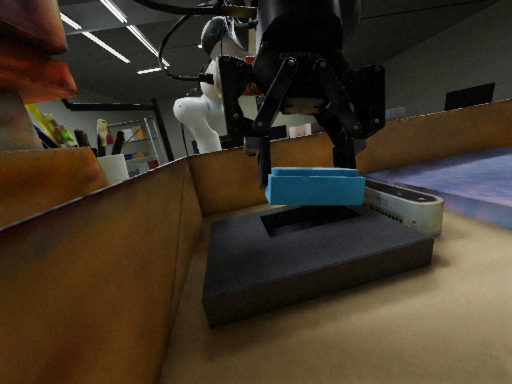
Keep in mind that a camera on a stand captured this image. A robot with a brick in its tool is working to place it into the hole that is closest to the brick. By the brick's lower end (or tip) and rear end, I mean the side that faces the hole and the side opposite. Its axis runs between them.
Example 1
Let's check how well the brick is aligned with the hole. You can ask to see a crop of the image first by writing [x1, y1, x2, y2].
[230, 110, 420, 300]
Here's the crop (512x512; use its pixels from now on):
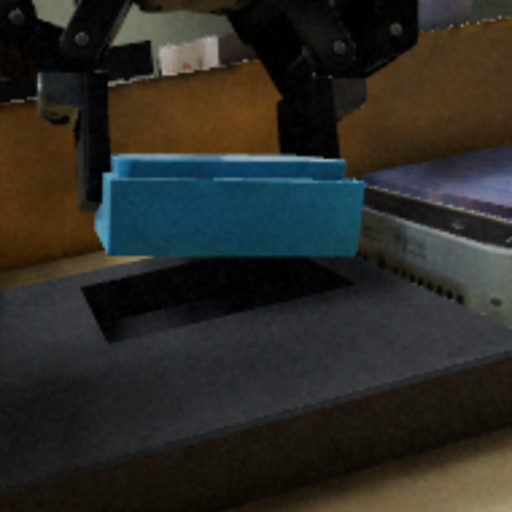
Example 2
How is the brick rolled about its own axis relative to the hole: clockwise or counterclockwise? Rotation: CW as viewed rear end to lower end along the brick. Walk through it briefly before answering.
Across its lower end, its midline runs from [100, 241] to [322, 242]
Matched to the hole, that would run from [103, 244] to [314, 239]
So it's rolled about 7° clockwise
Answer: clockwise
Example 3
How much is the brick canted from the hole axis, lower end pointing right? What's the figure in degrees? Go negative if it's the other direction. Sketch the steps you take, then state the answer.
Lower end at [213, 242]
20 mm back along its center line: [218, 171]
If it were straight, that would be at [207, 173]
The difference has a component of 11.2 px right
At about 3.81 px/mm, that's 11.2 / 3.81 = 2.9 mm
Its rear end leans asin(2.9 / 20) = 8° that way, so its lower end points left
Answer: -8
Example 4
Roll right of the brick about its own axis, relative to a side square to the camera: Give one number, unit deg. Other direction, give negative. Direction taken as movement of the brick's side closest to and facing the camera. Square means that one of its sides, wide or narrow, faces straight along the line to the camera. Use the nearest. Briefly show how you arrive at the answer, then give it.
Across its lower end, its midline runs from [100, 241] to [322, 242]
Square to the camera, that would run from [103, 233] to [338, 251]
So it's rolled about 20° right
Answer: 20
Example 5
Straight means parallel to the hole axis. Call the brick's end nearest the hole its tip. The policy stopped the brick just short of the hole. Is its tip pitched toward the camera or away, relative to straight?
Its tip is pitched toward the camera.
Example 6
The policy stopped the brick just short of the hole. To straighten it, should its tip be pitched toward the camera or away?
Its tip should be pitched away from the camera.
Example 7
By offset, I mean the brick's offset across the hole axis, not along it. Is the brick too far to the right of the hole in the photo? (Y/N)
Y
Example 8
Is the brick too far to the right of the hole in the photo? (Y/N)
Y
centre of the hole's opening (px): [205, 285]
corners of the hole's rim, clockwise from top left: [79, 287], [277, 242], [356, 284], [107, 344]
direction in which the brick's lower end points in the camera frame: [-0.01, 0.98, 0.19]
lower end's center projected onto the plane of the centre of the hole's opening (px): [216, 285]
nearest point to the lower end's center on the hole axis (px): [201, 243]
